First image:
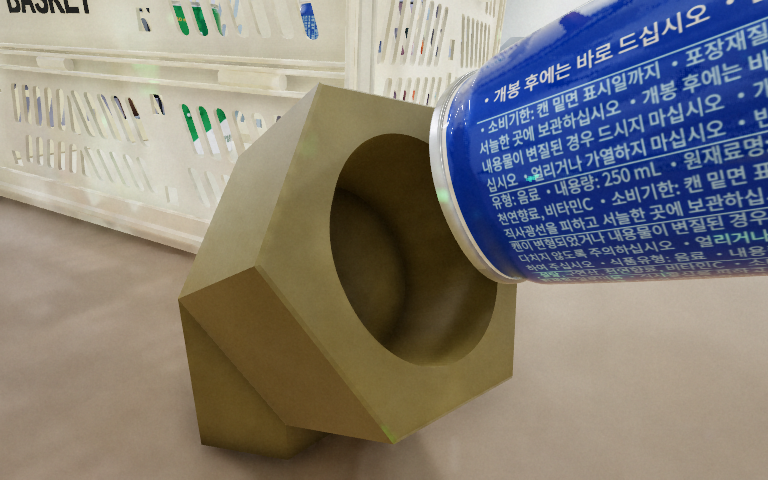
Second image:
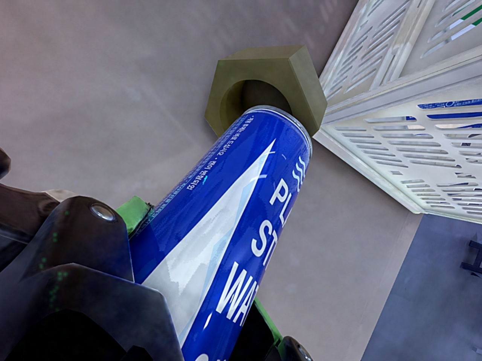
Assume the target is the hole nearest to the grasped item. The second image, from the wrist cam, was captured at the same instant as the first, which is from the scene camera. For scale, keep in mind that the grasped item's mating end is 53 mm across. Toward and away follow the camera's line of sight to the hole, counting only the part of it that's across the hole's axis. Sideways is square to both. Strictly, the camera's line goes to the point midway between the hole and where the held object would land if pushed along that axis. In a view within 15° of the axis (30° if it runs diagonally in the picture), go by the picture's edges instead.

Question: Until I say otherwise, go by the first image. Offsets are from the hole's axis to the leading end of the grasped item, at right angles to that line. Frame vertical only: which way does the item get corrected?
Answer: Toward the bottom
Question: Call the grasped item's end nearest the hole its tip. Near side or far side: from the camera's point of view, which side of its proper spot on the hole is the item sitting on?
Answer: Far side
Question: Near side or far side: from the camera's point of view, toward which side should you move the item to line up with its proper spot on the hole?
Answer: Near side
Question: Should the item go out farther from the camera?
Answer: No
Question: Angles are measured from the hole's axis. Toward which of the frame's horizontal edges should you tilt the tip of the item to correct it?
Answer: Toward the bottom edge
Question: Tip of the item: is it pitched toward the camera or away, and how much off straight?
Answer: Toward, 2°
